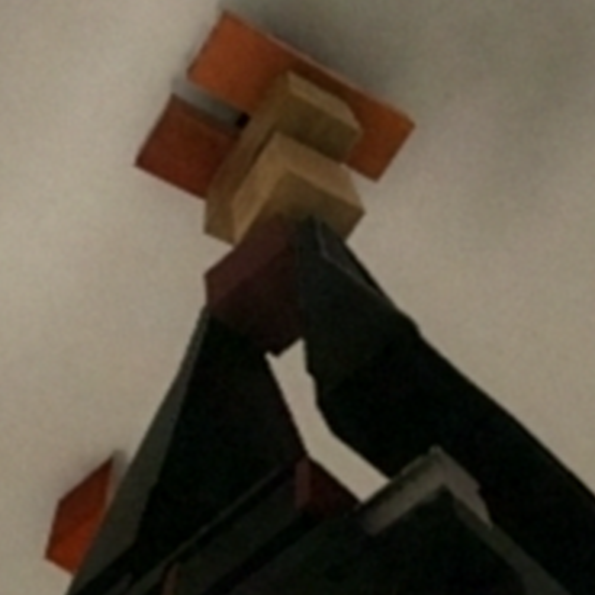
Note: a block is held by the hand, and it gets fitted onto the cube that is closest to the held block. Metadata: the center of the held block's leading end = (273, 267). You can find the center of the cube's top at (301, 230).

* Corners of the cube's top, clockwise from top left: (285, 169), (368, 212), (316, 288), (233, 249)
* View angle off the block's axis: 43.3°
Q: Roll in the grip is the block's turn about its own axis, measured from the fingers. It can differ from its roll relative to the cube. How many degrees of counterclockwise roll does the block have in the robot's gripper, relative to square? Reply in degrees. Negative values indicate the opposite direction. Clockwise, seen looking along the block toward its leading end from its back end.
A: -2.4
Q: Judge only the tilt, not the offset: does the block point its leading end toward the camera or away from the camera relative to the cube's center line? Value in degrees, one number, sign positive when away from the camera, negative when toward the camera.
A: -8.2
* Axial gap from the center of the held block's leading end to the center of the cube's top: 4.4 mm
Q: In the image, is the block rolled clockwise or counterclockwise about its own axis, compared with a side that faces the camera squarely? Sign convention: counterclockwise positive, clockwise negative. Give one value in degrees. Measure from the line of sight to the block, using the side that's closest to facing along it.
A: 32.0
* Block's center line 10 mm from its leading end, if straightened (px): (276, 289)
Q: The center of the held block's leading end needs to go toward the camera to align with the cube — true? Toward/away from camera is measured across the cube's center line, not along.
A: Yes
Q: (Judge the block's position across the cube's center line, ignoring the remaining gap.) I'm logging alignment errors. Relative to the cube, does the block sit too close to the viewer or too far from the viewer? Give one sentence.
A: It sits too far from the viewer.
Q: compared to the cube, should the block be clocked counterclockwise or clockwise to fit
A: counterclockwise
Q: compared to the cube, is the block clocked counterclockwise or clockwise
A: clockwise
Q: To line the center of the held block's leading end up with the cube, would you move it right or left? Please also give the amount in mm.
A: Right, 10.1 mm
